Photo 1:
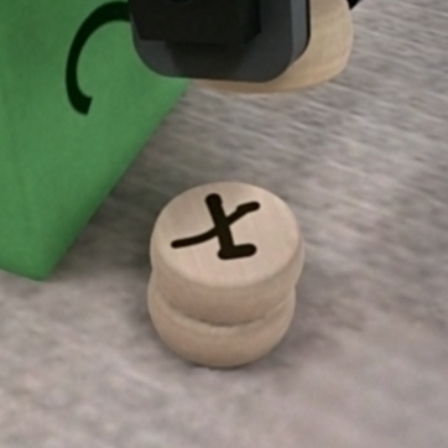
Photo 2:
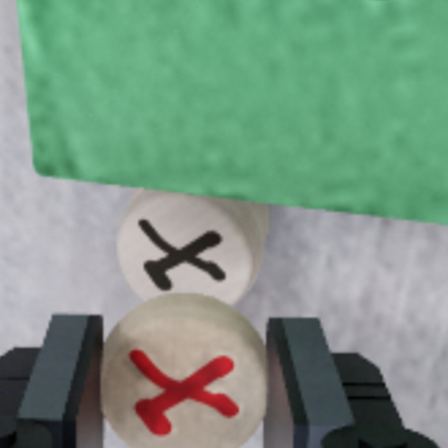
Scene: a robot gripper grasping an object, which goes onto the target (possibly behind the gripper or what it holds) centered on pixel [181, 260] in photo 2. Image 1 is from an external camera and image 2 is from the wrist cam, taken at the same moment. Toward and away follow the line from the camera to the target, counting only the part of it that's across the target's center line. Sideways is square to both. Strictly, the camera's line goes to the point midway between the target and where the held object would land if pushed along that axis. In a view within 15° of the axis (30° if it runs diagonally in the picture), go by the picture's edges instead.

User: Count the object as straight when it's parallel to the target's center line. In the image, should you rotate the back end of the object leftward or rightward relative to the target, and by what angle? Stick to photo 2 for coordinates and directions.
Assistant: Leftward, 10°

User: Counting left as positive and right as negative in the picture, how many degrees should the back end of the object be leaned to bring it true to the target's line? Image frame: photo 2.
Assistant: 10°

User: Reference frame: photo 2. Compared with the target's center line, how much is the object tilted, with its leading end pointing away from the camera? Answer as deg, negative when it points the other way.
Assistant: 14
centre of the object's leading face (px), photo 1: (263, 68)
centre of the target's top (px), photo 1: (226, 227)
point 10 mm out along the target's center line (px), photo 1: (226, 181)
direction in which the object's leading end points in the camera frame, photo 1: [0.07, 0.89, 0.45]
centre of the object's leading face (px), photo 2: (184, 364)
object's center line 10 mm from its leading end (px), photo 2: (183, 395)
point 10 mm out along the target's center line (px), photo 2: (165, 288)
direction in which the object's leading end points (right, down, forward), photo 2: [0.06, -0.37, 0.93]
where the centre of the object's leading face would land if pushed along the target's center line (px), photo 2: (226, 279)
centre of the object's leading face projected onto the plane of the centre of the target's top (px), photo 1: (259, 201)

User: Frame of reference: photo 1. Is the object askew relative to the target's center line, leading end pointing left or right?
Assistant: right

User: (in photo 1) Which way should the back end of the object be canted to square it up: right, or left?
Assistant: It should be canted right.

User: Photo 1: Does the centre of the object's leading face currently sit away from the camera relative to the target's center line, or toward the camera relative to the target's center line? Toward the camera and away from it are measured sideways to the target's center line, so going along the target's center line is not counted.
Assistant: away

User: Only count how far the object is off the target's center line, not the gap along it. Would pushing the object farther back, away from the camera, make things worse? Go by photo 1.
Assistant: Yes
